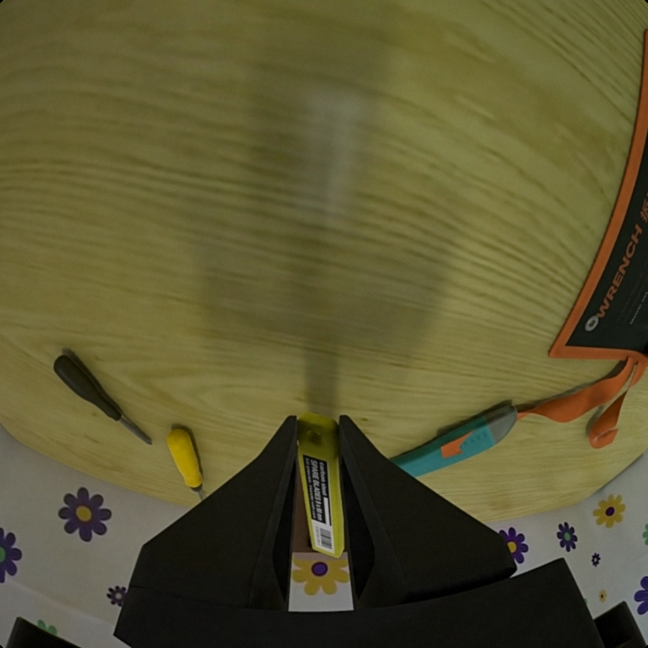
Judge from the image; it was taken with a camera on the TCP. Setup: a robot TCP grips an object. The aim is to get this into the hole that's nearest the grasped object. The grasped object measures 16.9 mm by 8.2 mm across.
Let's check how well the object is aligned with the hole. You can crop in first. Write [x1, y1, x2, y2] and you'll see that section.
[280, 490, 380, 590]
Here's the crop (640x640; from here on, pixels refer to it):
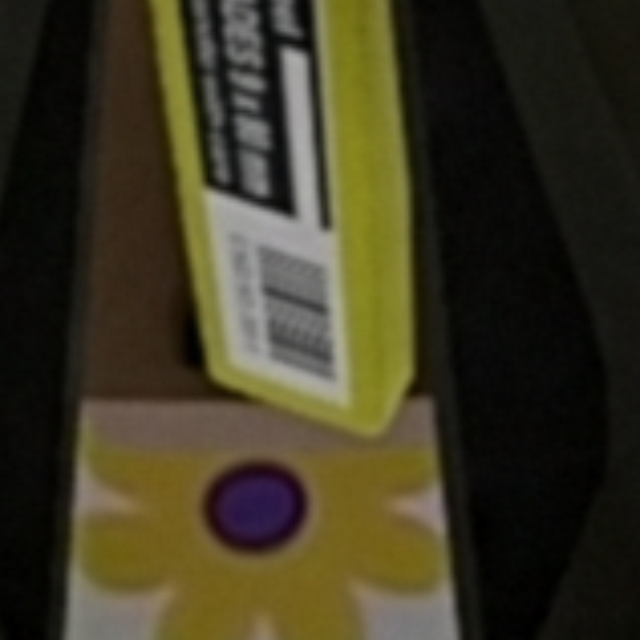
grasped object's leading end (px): [311, 379]
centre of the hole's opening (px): [268, 322]
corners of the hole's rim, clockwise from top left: [172, 278], [364, 276], [367, 365], [170, 367]
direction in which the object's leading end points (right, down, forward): [0.05, 0.92, 0.39]
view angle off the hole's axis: 14.5 degrees
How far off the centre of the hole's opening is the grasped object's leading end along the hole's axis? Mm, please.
Can't tell exactly from nearly end-on: probably 0 to 19 mm. A look from the side would help.
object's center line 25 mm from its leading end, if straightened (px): [305, 314]
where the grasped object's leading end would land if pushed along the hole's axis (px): [312, 387]
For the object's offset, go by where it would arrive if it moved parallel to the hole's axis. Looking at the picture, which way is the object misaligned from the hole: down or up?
Down
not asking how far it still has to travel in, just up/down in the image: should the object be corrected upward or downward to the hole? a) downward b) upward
b
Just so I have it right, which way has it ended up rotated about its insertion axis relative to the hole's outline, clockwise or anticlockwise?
Clockwise
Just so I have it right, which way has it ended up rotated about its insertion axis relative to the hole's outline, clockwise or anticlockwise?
Clockwise
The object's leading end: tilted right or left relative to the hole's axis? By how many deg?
1.0 degrees right
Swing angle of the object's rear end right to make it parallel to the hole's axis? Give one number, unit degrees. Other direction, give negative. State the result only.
1.0
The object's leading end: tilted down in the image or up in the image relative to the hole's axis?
down
